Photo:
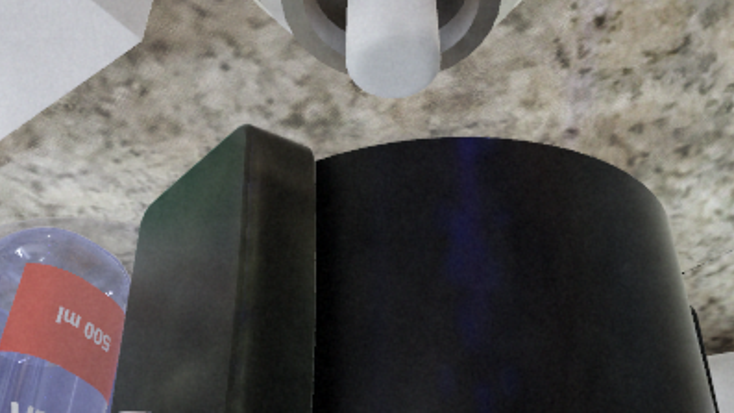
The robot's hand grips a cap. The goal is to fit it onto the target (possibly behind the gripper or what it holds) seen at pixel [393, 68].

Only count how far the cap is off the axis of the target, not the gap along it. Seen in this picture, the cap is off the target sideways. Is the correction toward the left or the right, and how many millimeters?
Toward the left, 4.2 mm
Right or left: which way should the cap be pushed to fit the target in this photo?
It should be pushed to the left.
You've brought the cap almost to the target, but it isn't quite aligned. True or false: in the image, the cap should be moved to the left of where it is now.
True
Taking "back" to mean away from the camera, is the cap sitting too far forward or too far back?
too far back
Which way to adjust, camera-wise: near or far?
Near.
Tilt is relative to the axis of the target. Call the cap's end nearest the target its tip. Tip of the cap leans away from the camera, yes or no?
No
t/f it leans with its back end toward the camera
false
